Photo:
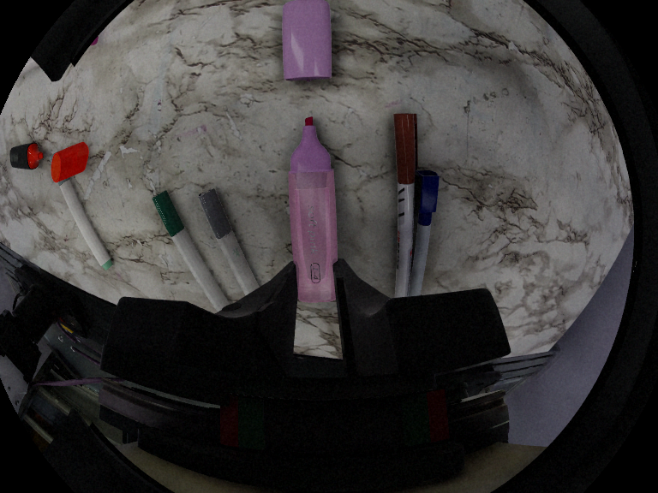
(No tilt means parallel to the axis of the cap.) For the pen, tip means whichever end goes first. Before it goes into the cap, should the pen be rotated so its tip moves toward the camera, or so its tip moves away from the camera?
It should be rotated so its tip moves toward the camera.
